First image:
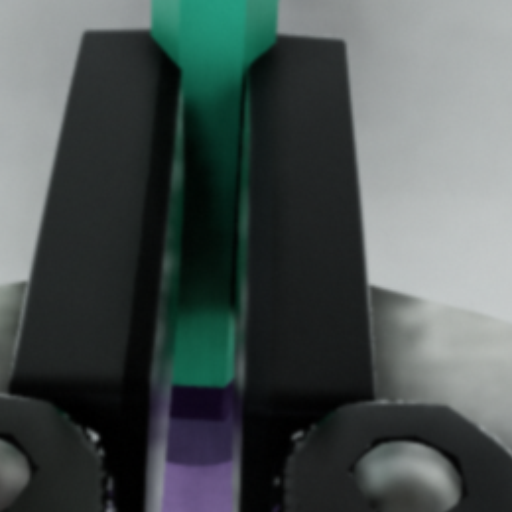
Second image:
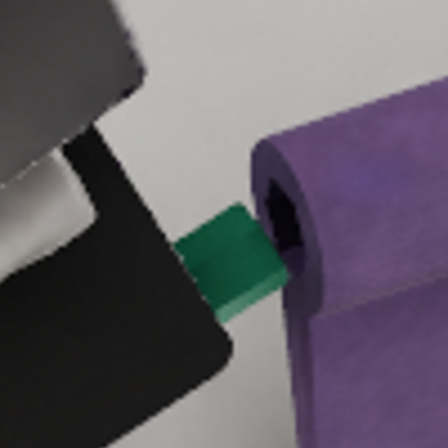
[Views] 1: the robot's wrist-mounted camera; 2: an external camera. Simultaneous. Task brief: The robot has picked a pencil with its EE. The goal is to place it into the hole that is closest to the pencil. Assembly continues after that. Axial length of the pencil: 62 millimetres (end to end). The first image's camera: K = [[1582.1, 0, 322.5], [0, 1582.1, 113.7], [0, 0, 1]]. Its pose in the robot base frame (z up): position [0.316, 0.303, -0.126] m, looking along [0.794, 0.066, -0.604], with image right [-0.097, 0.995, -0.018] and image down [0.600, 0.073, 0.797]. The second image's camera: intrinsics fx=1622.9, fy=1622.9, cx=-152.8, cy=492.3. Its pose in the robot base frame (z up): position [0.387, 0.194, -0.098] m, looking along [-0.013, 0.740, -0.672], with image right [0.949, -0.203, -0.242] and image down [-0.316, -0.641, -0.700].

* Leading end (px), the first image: (200, 356)
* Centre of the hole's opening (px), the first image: (198, 372)
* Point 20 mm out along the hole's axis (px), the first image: (208, 234)
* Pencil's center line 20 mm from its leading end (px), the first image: (208, 147)
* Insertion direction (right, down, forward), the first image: [-0.10, 0.60, 0.79]
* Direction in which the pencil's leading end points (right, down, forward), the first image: [-0.07, 0.82, 0.57]
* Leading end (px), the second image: (266, 240)
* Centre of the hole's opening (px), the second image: (285, 229)
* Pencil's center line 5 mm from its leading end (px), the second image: (215, 272)
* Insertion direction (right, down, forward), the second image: [0.95, -0.32, -0.01]
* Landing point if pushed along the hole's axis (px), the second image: (285, 233)
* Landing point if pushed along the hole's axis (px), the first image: (199, 367)
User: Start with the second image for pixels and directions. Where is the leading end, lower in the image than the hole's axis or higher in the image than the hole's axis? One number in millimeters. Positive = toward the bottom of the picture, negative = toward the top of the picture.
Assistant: 0.4
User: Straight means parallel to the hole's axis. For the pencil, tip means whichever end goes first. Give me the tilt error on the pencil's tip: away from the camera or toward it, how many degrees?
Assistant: Toward the camera, 10.6°
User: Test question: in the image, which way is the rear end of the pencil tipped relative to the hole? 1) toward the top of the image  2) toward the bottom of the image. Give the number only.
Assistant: 2
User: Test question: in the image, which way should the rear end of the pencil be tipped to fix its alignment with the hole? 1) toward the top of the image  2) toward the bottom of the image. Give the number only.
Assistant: 1
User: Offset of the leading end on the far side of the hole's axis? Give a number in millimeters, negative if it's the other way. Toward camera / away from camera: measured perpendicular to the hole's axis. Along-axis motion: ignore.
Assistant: 0.4
